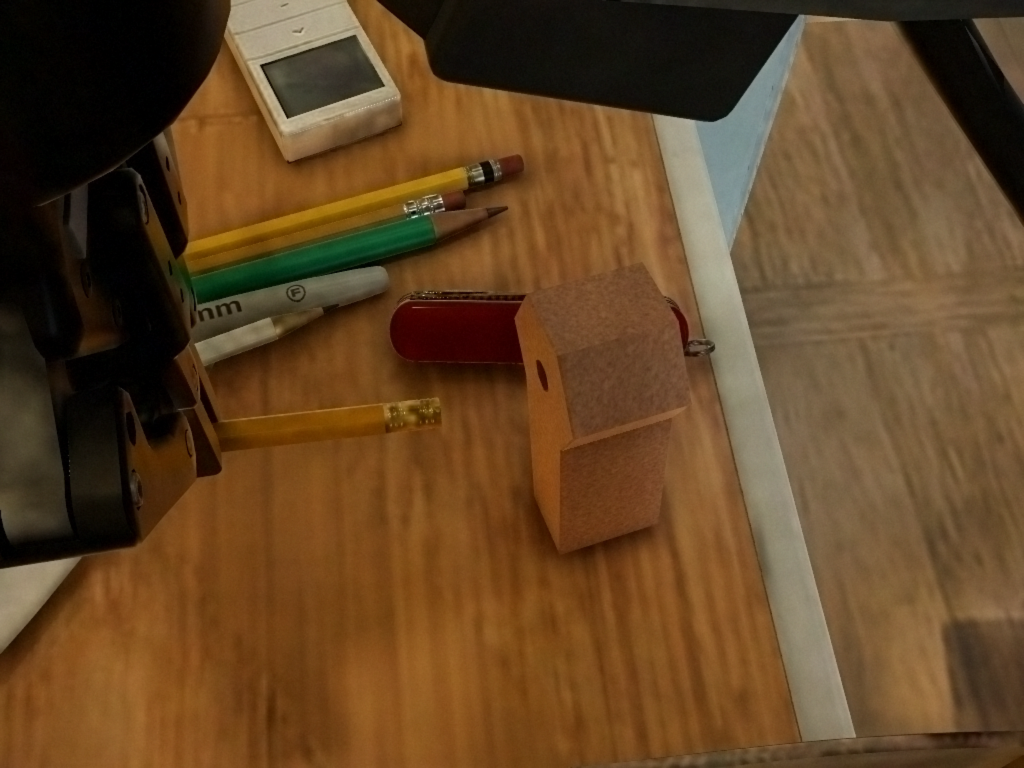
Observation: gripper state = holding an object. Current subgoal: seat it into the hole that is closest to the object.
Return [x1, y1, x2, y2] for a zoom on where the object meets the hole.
[280, 220, 630, 570]
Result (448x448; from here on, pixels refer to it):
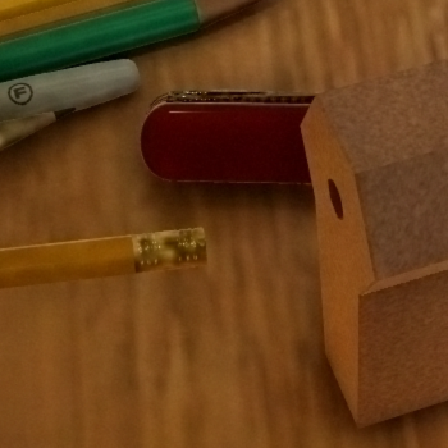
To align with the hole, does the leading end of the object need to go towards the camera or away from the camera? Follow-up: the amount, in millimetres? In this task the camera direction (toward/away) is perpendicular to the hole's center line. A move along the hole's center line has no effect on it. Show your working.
Leading end at (204, 246), hole at (335, 199)
Gap along the axis ≈ 25.8 mm
Pushed straight in, it lands at (333, 208)
Its miss has a component of 4.6 px away from the camera
Scale that way ≈ 1.1 px/mm
Offset = 4.6 / 1.1 = 4.2 mm
So: Towards, 4.2 mm
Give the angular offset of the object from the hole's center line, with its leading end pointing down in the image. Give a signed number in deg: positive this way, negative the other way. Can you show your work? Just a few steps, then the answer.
Leading end at (204, 246)
30 mm back along its center line: (43, 264)
If it were straight, that would be at (49, 291)
The difference has a component of 27.9 px up in the image
At about 5.42 px/mm, that's 27.9 / 5.42 = 5.1 mm
Its tail end leans asin(5.1 / 30) = 10° that way, so its leading end points down in the image
So: 10
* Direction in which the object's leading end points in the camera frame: [0.99, -0.11, 0.13]
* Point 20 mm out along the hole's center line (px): (234, 228)
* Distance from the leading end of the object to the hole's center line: 4.5 mm
